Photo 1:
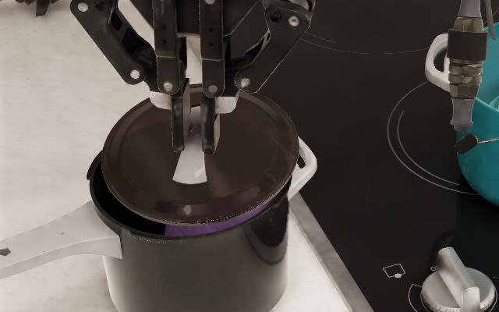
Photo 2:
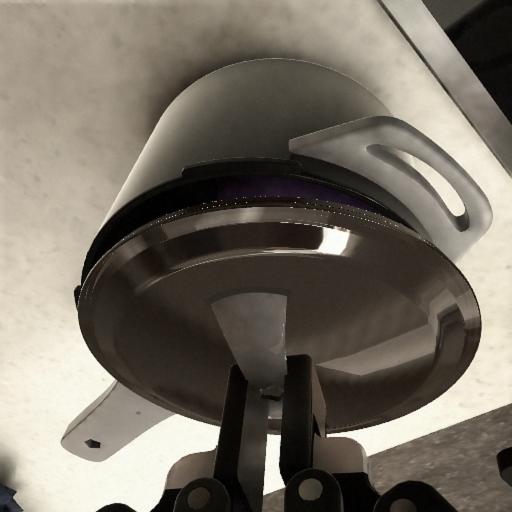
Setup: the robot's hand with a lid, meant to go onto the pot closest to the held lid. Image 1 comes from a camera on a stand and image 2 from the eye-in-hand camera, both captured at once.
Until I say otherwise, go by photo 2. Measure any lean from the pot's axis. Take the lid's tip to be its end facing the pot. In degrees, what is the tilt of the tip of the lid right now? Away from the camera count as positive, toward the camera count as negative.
-7°
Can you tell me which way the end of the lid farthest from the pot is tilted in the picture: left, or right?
Right
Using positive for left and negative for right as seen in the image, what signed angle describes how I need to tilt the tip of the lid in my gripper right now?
-2°
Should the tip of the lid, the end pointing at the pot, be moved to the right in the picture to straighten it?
Yes
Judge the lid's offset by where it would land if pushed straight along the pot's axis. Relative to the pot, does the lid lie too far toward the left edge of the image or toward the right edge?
It lies too far toward the right edge.
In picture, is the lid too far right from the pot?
Yes
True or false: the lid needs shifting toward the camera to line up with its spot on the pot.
False
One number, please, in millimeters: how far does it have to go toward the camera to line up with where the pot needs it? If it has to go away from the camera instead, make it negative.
-7.1 mm
